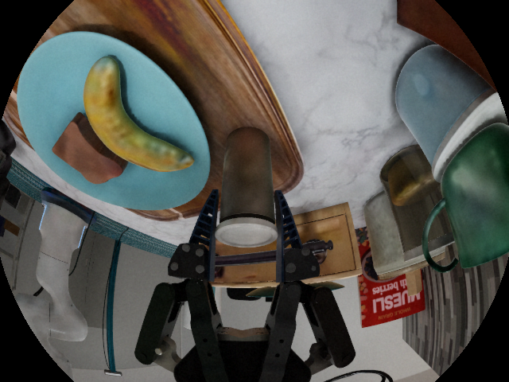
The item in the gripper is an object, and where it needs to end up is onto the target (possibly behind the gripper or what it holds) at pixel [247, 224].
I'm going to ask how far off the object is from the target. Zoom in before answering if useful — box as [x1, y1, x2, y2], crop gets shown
[190, 190, 290, 290]
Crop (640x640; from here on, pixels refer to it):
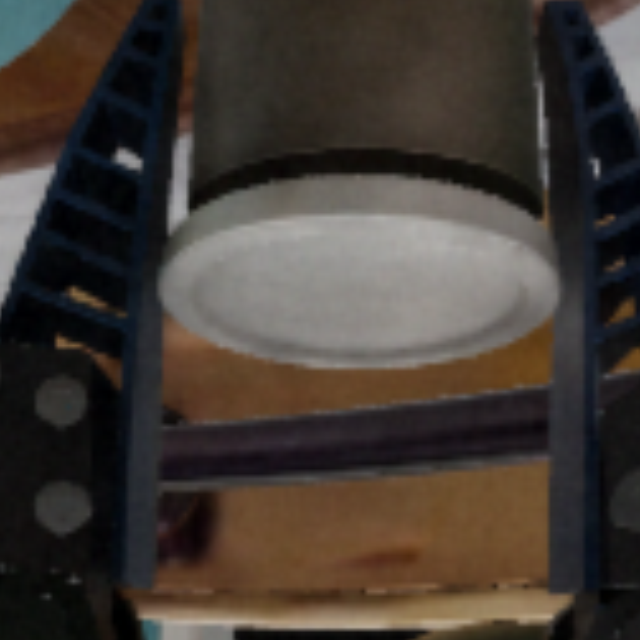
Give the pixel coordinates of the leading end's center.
[360, 263]
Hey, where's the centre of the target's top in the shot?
[365, 222]
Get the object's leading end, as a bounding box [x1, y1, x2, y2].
[164, 171, 557, 331]
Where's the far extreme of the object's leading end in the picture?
[360, 332]
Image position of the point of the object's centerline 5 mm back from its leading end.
[359, 307]
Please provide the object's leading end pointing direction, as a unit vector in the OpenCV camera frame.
[-0.01, -0.81, 0.59]
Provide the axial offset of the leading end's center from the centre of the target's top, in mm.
4.6 mm
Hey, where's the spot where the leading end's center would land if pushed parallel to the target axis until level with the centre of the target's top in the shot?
[360, 223]
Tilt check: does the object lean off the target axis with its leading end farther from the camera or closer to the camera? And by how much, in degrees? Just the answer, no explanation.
Farther, 5°
